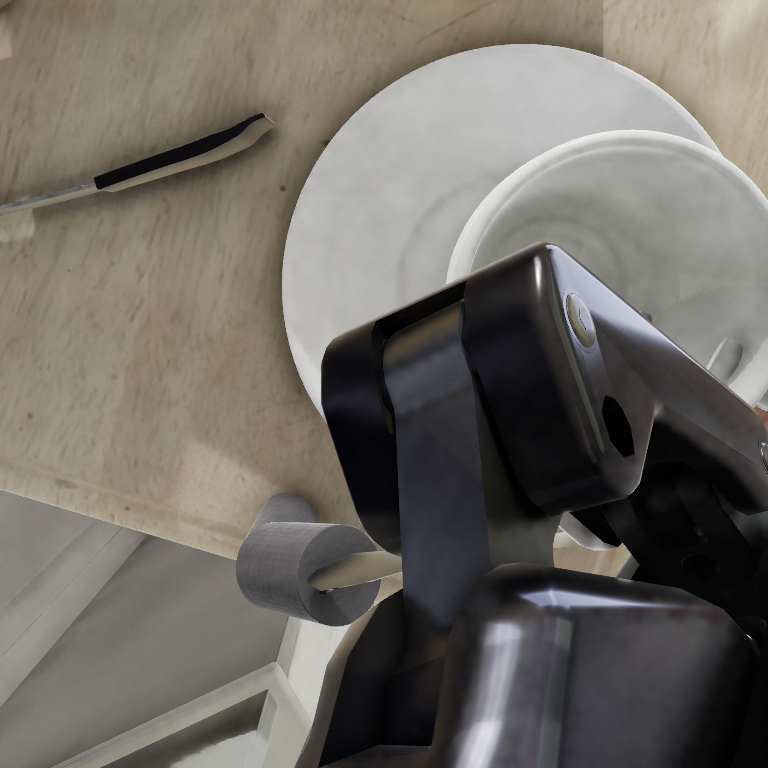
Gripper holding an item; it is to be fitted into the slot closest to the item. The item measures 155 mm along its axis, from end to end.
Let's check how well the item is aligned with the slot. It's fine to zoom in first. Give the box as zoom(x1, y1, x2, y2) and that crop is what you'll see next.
zoom(220, 500, 450, 730)
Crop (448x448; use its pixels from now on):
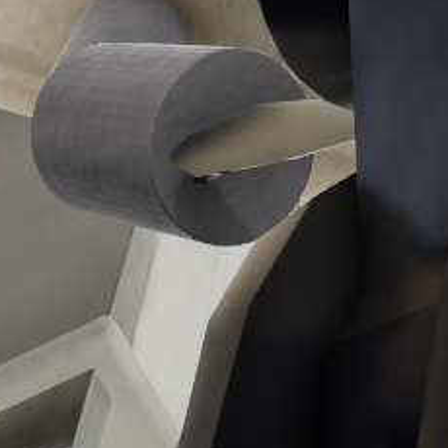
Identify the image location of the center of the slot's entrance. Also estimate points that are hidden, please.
[235, 146]
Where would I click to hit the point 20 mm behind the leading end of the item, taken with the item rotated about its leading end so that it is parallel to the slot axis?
[245, 156]
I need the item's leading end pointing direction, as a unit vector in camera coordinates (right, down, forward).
[-0.60, 0.26, 0.76]
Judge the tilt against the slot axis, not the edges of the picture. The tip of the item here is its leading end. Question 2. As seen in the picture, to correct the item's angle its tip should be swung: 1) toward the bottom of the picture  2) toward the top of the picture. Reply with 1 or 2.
2
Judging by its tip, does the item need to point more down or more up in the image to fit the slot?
up
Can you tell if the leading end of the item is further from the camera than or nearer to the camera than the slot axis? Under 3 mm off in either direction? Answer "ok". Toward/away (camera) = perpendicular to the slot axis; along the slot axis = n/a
nearer
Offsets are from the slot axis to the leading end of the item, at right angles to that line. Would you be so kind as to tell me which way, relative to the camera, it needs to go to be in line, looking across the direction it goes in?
Away from the camera
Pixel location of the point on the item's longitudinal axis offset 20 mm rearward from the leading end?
[250, 137]
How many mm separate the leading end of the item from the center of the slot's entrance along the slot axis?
3 mm
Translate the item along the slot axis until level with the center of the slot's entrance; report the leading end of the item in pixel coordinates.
[173, 145]
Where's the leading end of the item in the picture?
[183, 147]
